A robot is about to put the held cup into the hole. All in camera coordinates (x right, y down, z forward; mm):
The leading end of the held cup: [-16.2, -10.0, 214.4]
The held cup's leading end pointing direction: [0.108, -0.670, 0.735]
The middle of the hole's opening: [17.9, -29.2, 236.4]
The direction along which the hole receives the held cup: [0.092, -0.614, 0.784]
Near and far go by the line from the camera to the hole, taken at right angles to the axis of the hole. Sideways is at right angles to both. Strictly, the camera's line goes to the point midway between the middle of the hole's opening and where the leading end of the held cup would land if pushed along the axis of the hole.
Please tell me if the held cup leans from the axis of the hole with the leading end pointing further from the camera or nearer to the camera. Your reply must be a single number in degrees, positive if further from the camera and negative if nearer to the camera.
-4.4
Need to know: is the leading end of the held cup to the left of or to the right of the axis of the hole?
left
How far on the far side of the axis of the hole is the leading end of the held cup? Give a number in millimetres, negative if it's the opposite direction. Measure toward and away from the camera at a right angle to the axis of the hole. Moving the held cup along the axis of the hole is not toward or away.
5.7
